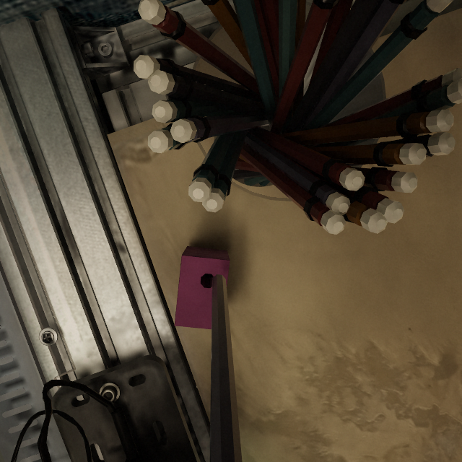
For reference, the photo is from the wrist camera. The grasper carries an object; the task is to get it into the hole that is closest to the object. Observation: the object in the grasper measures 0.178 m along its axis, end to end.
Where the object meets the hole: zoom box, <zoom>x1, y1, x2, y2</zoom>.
<zoom>180, 230, 280, 330</zoom>
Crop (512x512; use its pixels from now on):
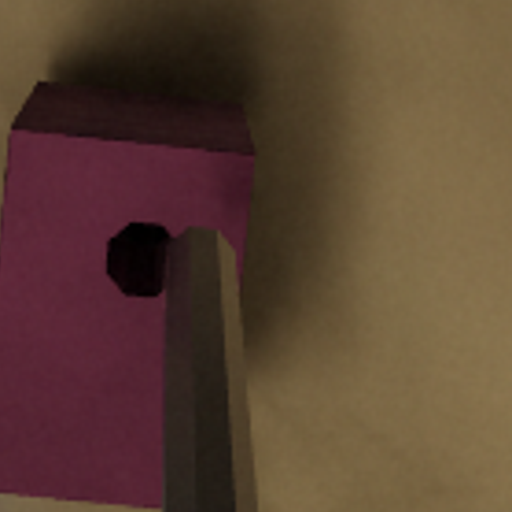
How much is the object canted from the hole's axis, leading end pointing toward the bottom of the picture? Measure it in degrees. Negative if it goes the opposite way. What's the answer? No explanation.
-7
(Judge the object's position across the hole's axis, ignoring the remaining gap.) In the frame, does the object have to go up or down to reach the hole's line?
It has to go down in the frame.
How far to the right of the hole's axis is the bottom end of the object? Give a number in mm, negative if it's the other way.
5.7
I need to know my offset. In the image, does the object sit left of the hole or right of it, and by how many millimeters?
Right of it, 5.7 mm
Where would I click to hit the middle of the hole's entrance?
(143, 259)
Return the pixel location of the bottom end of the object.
(199, 258)
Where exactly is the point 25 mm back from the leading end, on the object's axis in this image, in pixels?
(202, 334)
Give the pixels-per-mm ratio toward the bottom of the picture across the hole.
9.5
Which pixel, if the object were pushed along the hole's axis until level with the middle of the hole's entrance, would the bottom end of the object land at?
(197, 234)
